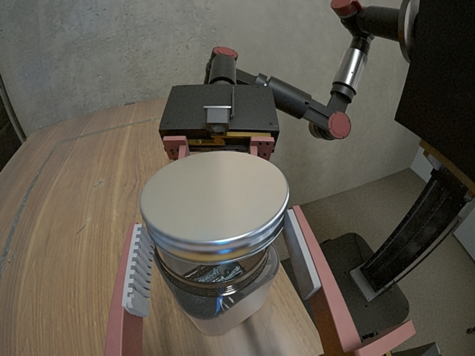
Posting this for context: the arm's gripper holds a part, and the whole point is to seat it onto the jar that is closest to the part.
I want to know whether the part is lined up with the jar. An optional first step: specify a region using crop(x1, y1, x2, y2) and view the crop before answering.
crop(100, 106, 350, 356)
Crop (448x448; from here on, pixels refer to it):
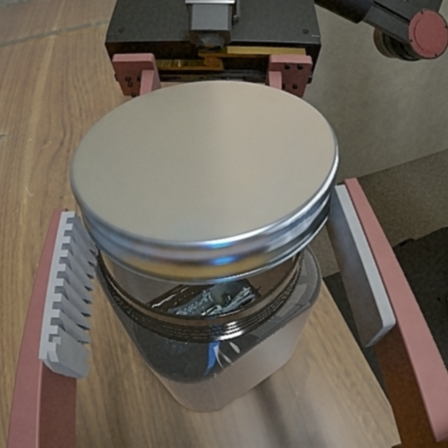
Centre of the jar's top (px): [198, 219]
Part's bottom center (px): [206, 179]
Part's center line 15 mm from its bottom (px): [201, 141]
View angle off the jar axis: 37°
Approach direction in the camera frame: [-0.03, 0.77, 0.63]

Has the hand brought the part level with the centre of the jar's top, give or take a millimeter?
No
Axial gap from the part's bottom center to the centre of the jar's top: 18.4 mm
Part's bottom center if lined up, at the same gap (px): [194, 185]
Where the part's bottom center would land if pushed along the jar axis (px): [208, 213]

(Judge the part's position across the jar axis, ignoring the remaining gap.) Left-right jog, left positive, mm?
4.1 mm

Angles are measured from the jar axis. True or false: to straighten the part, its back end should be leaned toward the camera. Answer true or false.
true

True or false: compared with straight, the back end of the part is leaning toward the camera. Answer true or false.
false

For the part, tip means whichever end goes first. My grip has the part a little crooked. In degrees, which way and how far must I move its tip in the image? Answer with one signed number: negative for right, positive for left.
3°

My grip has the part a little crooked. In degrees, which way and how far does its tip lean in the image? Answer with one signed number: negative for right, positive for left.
-3°

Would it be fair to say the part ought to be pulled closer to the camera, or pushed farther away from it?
pulled

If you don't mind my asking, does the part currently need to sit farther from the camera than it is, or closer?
closer
